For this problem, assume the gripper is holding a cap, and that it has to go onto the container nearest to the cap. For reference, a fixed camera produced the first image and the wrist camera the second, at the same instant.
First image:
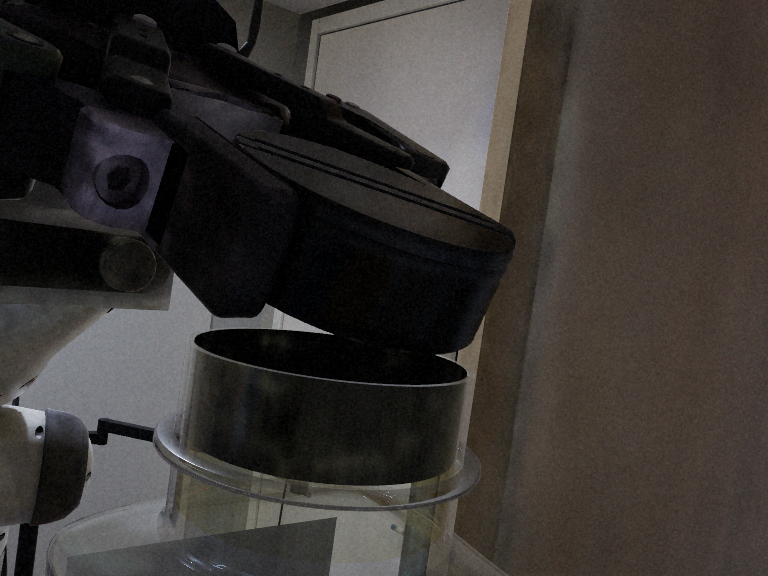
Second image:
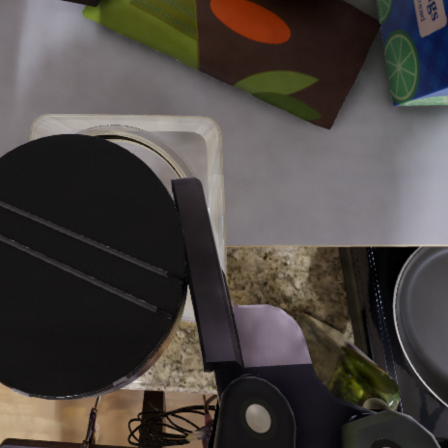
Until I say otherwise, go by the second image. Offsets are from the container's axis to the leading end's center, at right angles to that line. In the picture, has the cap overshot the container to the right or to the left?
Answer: It has overshot to the left.
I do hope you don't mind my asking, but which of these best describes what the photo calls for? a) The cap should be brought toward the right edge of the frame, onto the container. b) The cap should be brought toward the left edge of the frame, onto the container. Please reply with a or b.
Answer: a
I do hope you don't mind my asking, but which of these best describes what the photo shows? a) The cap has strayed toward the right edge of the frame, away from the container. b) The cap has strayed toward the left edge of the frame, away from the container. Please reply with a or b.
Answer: b
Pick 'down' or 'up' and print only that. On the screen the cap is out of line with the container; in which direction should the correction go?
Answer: up
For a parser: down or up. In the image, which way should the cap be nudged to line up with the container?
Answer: up
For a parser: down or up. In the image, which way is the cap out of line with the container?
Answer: down
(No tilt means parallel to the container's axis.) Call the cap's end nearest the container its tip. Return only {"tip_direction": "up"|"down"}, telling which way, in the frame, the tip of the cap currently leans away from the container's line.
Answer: {"tip_direction": "down"}
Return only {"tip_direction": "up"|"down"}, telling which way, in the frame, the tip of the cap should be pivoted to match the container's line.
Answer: {"tip_direction": "up"}
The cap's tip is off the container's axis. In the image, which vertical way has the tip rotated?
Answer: Down
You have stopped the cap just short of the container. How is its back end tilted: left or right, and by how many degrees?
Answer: Left, 2°
